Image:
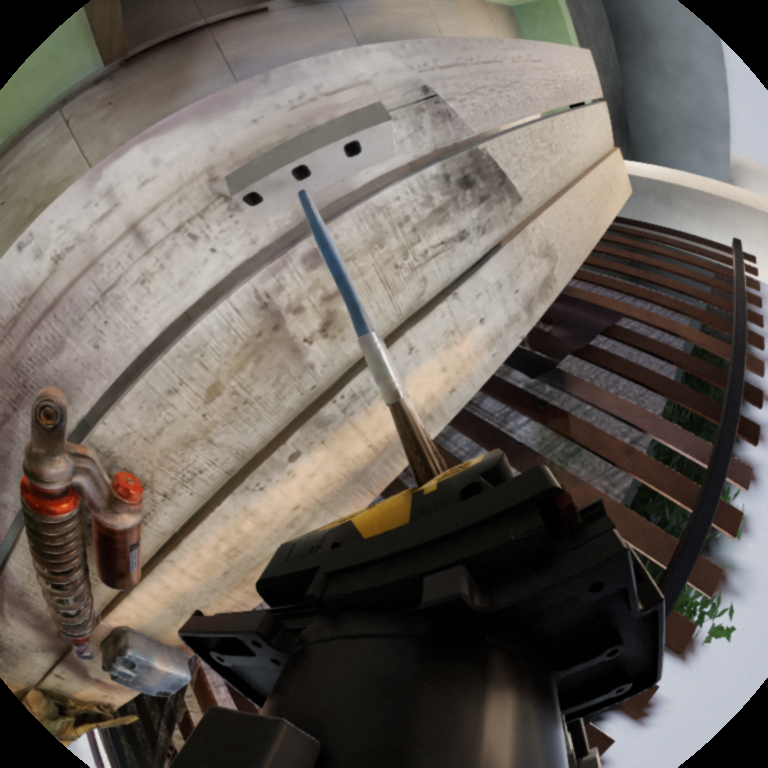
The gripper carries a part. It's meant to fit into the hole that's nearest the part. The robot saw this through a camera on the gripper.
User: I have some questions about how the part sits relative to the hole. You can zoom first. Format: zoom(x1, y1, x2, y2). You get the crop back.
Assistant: zoom(260, 160, 360, 260)
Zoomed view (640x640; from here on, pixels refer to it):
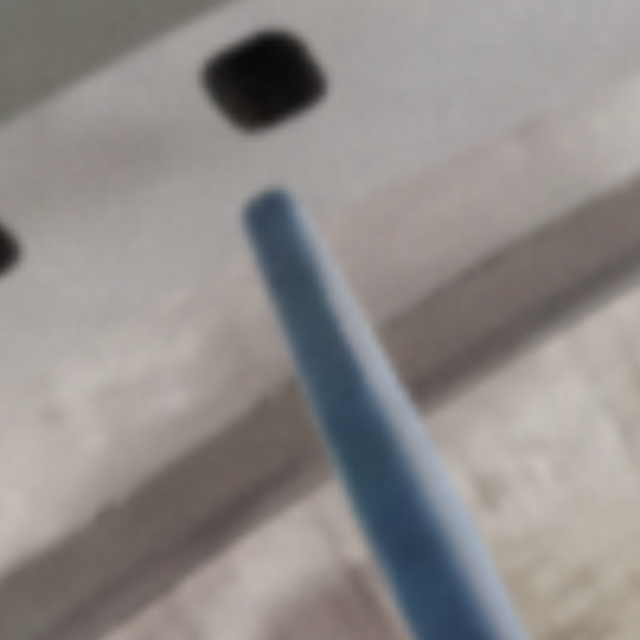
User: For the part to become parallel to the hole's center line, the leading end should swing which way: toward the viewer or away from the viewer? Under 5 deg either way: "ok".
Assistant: Toward
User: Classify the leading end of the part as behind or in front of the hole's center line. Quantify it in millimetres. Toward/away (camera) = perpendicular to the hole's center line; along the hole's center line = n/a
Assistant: Behind, 2.8 mm
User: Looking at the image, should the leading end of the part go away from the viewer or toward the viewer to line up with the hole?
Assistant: Toward
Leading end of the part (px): [264, 197]
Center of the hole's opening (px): [265, 82]
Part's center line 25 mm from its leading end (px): [349, 380]
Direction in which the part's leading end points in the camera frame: [-0.41, -0.90, 0.11]
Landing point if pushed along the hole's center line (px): [228, 114]
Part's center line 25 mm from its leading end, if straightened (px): [356, 409]
